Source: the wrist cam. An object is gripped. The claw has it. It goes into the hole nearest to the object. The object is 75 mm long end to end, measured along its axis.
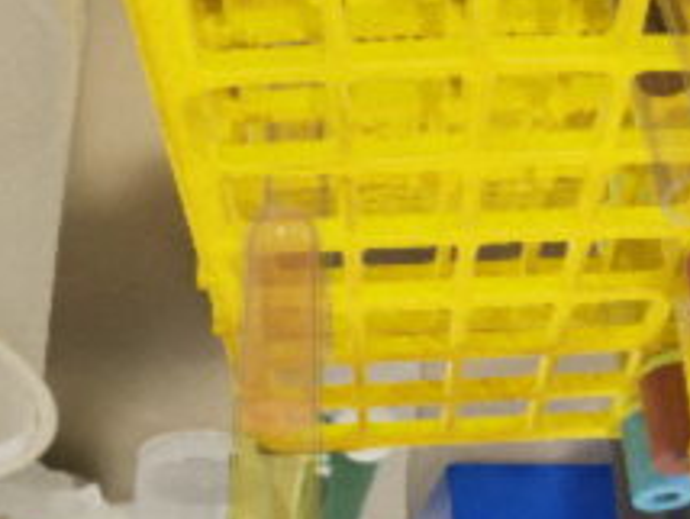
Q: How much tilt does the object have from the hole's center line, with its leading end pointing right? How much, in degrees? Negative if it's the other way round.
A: 1
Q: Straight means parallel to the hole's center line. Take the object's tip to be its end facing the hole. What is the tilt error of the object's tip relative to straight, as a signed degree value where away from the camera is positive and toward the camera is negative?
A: +2°
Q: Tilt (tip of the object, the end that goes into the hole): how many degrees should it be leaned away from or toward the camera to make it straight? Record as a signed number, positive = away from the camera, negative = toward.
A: -2°
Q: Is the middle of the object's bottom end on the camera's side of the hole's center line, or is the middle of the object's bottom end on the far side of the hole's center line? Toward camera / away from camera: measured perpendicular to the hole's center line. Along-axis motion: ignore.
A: camera's side
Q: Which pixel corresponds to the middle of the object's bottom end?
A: (284, 209)
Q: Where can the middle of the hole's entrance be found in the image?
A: (285, 211)
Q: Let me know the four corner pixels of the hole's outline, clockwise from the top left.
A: (222, 181), (336, 174), (342, 240), (237, 245)
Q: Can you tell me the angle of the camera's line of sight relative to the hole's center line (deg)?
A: 53°
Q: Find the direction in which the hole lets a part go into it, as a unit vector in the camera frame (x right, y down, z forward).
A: [0.00, -0.87, 0.50]
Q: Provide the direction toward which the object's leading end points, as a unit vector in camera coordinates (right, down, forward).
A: [0.02, -0.85, 0.53]
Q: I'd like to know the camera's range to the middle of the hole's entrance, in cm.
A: 16.4 cm
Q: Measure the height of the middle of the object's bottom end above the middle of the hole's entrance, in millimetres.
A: 1.6 mm
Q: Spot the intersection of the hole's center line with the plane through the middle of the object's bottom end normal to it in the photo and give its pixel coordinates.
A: (284, 219)
